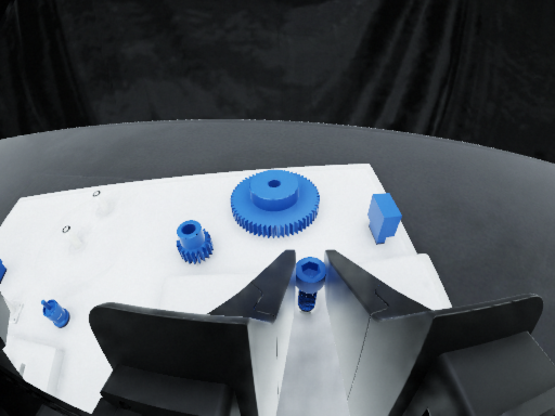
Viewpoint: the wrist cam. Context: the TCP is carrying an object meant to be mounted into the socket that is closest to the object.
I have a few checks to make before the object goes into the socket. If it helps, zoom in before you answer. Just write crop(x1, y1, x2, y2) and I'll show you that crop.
crop(260, 230, 370, 340)
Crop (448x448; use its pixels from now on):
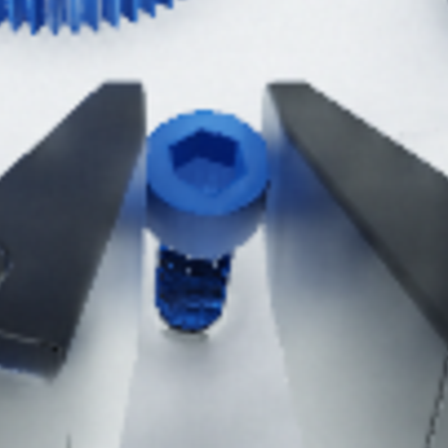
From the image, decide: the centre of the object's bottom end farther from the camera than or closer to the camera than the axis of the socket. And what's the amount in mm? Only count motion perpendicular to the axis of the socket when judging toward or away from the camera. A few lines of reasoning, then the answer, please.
Lower end at (188, 302), socket at (188, 309)
Gap along the axis ≈ 5.7 mm
Pushed straight in, it lands at (186, 324)
Its miss has a component of 15.7 px closer to the camera
Scale that way ≈ 7.49 px/mm
Offset = 15.7 / 7.49 = 2.1 mm
=> 2.1 mm closer
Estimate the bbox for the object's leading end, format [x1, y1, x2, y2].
[153, 272, 224, 333]
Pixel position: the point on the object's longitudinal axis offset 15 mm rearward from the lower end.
(197, 232)
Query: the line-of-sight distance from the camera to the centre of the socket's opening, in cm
13.4 cm
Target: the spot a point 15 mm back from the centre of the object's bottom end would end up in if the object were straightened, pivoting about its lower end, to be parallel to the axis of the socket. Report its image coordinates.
(196, 235)
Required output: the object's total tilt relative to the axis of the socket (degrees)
1
